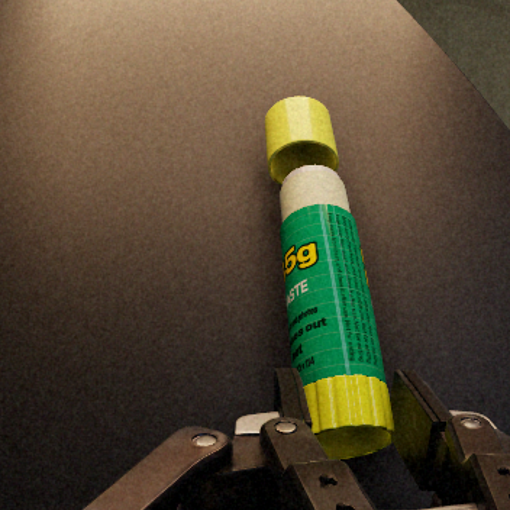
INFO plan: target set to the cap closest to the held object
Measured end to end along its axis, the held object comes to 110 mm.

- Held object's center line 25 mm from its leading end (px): [318, 231]

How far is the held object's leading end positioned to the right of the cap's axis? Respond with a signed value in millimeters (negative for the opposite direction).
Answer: 2.1

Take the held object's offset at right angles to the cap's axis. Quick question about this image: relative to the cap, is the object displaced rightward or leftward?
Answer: It's displaced rightward.
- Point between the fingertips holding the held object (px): [342, 398]

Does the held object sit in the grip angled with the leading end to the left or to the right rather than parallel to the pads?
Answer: Left

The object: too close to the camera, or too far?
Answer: Too far

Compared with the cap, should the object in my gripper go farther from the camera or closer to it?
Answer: It should go closer to the camera.
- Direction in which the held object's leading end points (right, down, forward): [-0.03, -0.82, 0.58]
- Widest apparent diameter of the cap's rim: 66 px
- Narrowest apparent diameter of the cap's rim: 45 px
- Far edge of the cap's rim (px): [306, 188]
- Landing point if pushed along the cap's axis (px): [309, 169]

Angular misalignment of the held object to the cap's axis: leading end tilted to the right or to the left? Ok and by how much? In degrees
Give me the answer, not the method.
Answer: 1° left
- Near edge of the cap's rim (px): [300, 142]

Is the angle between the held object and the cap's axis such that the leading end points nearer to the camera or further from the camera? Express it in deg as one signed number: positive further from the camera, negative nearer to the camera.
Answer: 3

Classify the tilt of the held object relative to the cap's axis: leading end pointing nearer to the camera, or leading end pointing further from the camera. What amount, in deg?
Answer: 3° further
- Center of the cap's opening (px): [303, 166]
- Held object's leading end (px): [311, 186]
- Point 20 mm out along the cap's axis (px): [308, 202]
